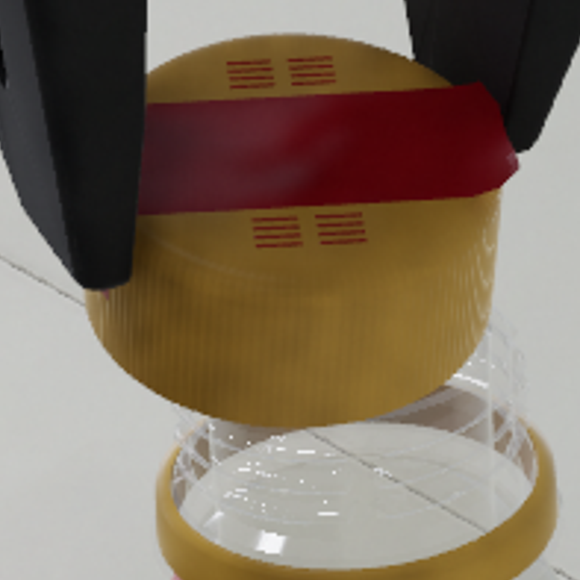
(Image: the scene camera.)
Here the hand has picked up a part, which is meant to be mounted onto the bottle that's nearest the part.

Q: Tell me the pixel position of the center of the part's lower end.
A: (286, 288)
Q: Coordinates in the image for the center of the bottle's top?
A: (344, 339)
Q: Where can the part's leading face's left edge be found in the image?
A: (83, 289)
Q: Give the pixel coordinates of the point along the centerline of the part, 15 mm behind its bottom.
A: (296, 126)
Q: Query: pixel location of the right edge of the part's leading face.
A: (491, 286)
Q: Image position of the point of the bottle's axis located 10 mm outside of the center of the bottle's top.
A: (336, 221)
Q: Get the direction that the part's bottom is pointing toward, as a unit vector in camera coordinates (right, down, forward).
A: [0.05, 0.67, 0.74]
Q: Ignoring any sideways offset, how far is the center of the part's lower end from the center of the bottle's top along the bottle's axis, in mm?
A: 8.1 mm
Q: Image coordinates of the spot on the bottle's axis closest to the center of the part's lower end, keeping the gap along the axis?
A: (338, 244)
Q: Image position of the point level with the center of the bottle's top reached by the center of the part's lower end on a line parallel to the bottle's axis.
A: (294, 383)
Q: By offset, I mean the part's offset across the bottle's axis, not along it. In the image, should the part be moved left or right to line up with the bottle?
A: Right
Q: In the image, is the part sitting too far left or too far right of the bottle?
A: Left
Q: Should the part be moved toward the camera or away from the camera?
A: away from the camera
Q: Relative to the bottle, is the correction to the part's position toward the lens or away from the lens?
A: Away from the lens
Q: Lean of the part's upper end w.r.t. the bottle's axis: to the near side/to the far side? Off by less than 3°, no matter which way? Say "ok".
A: Near side
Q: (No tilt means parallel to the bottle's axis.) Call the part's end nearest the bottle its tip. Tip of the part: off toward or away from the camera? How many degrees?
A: Away, 13°
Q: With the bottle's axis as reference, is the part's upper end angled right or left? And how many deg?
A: Right, 6°
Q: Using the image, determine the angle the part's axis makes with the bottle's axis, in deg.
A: 14°
